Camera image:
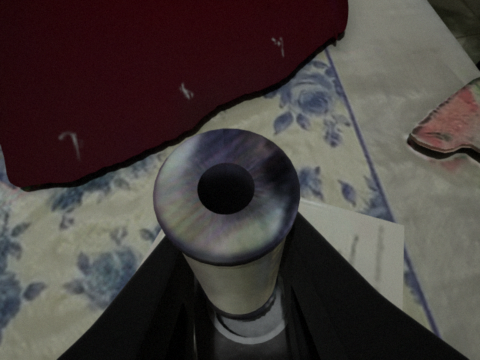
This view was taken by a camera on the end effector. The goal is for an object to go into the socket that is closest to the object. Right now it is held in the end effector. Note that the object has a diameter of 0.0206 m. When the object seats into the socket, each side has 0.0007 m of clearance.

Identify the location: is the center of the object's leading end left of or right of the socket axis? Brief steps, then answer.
Leading end at [239, 280], socket at [249, 297]
Gap along the axis ≈ 7.8 mm
Pushed straight in, it lands at [241, 289]
Its miss has a component of 7.8 px left
Scale that way ≈ 3.47 px/mm
Offset = 7.8 / 3.47 = 2.2 mm
Answer: Left
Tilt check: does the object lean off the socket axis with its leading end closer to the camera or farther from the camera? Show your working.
If it were straight, the object would be seen about 18° from end-on
It's seen about 12° from end-on
Its upper end leans 18 - 12 = 6° closer to the camera, so its leading end points farther from the camera
Answer: Farther
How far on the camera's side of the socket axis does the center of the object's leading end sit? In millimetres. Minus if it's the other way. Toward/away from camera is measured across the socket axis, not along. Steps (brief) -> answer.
Leading end at [239, 280], socket at [249, 297]
Gap along the axis ≈ 7.8 mm
Pushed straight in, it lands at [241, 289]
Its miss has a component of 8.9 px farther from the camera
Scale that way ≈ 3.46 px/mm
Offset = 8.9 / 3.46 = 2.6 mm
Answer: -2.6
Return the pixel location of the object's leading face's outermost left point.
[202, 286]
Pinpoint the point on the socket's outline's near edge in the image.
[255, 337]
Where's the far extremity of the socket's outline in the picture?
[244, 260]
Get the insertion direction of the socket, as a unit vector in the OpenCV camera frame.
[0.05, 0.53, 0.84]
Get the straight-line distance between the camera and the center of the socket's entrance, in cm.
11.8 cm
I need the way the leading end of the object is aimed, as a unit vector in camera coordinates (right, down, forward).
[0.03, 0.45, 0.89]
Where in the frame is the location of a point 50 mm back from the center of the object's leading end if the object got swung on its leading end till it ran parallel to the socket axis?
[224, 185]
